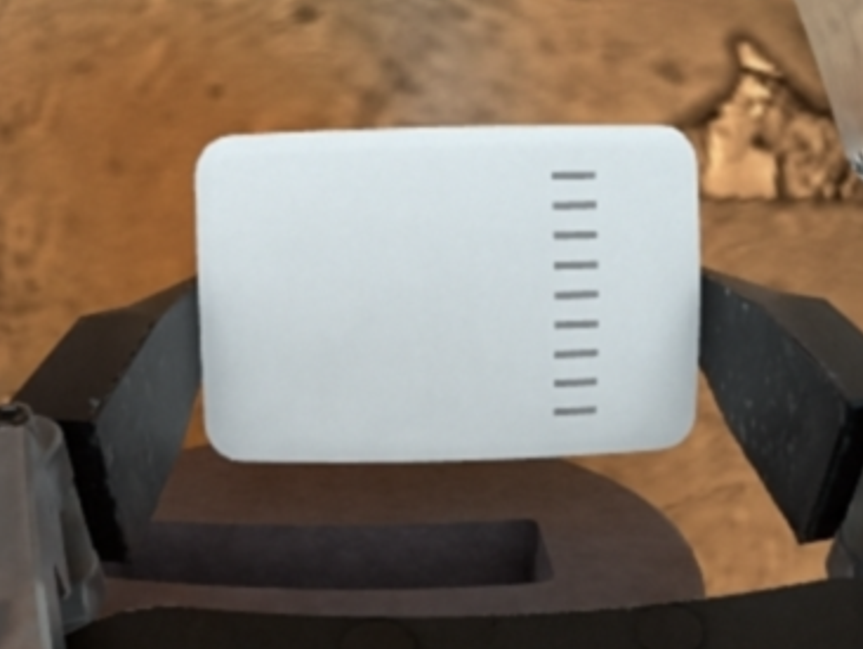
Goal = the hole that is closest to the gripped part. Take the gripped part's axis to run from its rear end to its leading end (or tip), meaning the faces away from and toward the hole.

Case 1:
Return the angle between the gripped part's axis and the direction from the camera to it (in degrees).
73

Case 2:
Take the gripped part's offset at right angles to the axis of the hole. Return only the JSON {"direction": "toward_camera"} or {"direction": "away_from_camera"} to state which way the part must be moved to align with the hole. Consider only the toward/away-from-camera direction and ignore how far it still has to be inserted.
{"direction": "toward_camera"}

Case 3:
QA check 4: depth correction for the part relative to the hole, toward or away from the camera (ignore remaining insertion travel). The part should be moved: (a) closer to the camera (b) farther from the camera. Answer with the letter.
a

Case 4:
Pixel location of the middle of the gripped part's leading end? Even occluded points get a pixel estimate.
(451, 445)

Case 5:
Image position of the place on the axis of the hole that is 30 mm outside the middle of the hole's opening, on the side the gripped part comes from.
(299, 391)

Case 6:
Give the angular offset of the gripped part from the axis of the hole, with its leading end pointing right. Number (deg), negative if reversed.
-1

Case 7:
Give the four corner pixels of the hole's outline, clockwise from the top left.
(116, 518), (536, 518), (557, 581), (68, 573)

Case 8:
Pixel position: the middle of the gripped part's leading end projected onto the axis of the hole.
(304, 459)

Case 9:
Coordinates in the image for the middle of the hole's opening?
(310, 554)

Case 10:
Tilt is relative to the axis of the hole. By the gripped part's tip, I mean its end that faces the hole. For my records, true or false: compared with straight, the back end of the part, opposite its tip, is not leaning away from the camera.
False

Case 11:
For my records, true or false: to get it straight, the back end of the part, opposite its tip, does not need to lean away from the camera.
True

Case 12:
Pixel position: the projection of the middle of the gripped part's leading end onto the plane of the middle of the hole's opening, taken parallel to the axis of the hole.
(451, 540)

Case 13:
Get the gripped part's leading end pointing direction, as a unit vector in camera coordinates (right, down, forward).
[0.03, 1.00, 0.03]

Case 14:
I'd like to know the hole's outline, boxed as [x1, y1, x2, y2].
[68, 518, 557, 581]

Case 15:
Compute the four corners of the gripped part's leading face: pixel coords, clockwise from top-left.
(243, 429), (645, 419), (685, 451), (216, 464)

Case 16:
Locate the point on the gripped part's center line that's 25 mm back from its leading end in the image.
(451, 298)
